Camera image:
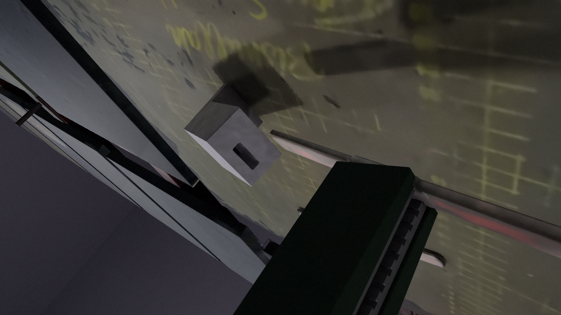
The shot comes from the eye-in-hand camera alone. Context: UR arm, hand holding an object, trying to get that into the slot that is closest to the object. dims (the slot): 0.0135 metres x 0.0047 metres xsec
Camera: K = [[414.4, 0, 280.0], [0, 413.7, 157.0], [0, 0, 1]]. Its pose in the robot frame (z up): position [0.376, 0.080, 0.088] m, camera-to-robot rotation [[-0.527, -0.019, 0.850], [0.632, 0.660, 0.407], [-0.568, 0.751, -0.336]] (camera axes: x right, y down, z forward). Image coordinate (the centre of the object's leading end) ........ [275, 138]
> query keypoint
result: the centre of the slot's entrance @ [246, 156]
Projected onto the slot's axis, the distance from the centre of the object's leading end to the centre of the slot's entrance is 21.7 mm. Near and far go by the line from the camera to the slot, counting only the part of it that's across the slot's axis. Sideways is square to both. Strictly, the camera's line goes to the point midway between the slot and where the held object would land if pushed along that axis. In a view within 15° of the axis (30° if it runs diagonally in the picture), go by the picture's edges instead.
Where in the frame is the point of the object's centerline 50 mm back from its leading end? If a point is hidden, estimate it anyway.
[366, 171]

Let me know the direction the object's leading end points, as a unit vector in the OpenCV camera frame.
[-0.53, -0.23, 0.82]

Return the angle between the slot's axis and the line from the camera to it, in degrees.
22°

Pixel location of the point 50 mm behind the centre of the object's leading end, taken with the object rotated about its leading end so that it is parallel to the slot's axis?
[346, 161]

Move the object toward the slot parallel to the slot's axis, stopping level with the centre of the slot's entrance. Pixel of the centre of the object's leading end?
[256, 131]

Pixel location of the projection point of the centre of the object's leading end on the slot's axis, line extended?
[264, 165]

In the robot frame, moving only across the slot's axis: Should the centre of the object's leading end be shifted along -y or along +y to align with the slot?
+y

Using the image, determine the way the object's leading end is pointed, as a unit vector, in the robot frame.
[0.98, -0.15, -0.15]

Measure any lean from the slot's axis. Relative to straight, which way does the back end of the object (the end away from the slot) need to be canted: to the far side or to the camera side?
Camera side

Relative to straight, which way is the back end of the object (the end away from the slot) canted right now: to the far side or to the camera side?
Far side

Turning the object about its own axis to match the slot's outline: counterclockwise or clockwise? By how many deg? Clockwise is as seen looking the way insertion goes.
clockwise, 5°

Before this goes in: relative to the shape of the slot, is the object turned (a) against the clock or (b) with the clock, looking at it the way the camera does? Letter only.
a

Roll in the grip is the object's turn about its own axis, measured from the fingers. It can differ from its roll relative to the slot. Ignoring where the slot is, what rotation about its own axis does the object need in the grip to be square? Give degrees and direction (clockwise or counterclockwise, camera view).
5° clockwise

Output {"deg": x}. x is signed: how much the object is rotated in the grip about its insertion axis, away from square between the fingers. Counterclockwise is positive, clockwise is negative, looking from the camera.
{"deg": 5}

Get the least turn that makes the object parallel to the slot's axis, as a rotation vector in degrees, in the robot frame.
[2, 3, 9]
